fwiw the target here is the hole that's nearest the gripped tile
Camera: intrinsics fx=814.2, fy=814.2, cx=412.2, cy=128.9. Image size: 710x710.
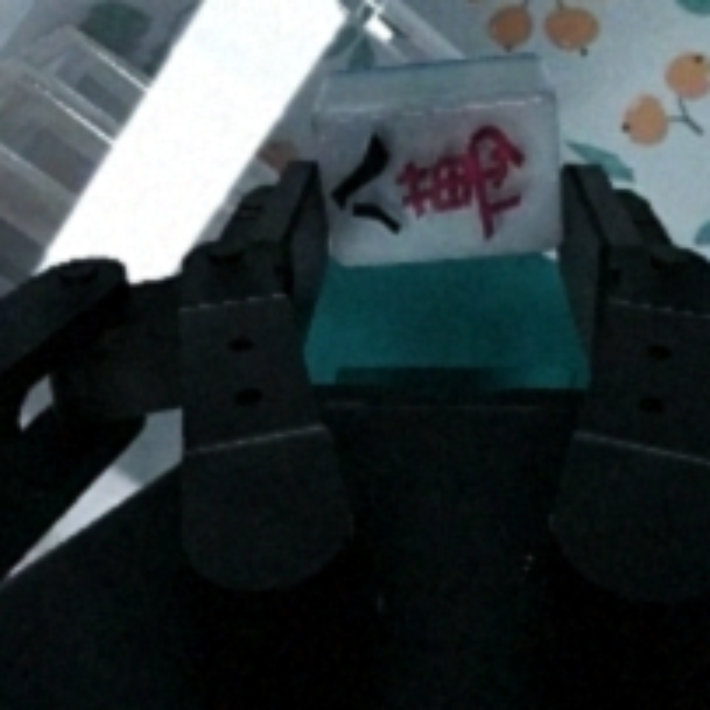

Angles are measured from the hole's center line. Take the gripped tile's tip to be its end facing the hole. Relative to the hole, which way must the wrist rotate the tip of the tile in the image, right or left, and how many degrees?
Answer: Left, 7 degrees

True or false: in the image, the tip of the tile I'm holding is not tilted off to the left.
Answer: True

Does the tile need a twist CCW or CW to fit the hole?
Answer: It needs a 4° twist CCW.

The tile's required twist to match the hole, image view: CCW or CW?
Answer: CCW

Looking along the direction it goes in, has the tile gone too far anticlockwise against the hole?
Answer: No

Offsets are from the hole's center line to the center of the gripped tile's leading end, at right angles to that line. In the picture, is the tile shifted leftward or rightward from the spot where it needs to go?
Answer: It's shifted leftward.

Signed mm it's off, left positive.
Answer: 4.6 mm

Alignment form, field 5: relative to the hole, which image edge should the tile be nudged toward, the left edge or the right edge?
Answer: Right edge

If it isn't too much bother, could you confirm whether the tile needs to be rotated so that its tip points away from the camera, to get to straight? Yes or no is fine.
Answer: No

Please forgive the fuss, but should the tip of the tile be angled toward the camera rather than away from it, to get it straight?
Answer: Yes

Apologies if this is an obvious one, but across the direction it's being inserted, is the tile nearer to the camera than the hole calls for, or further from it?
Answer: further
